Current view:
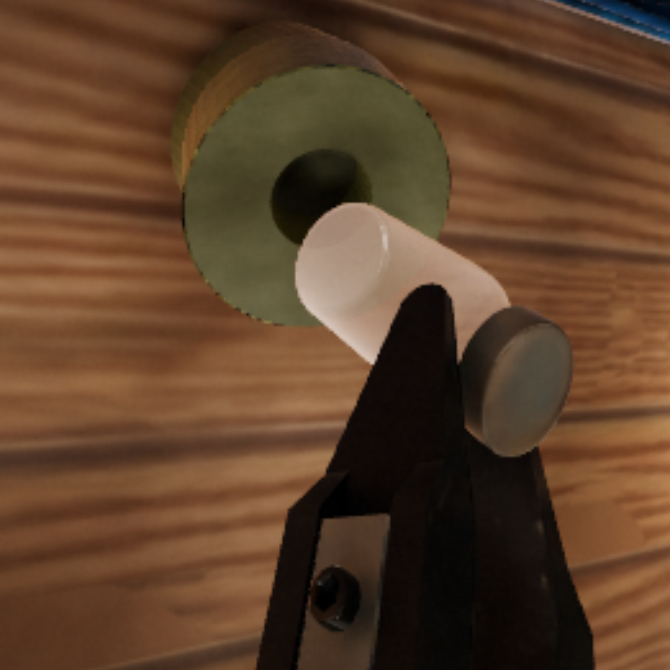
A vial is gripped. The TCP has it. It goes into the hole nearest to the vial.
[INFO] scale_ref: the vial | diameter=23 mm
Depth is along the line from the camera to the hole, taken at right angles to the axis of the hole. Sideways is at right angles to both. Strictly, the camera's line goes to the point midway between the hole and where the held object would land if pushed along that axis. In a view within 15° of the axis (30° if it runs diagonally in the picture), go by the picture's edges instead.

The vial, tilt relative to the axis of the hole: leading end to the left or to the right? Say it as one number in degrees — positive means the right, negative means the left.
-20.8
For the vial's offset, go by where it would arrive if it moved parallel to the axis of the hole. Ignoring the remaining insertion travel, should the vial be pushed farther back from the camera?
Yes.
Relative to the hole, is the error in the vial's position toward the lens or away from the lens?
Toward the lens
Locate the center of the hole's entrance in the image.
(322, 198)
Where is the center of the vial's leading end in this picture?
(342, 257)
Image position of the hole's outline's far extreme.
(340, 242)
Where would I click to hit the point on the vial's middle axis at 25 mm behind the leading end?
(419, 311)
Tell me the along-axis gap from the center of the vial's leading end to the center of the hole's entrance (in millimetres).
31.2 mm
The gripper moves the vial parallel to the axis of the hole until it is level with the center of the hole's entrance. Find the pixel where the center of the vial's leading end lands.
(317, 194)
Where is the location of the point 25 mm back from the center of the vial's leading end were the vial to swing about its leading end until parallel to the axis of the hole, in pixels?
(370, 328)
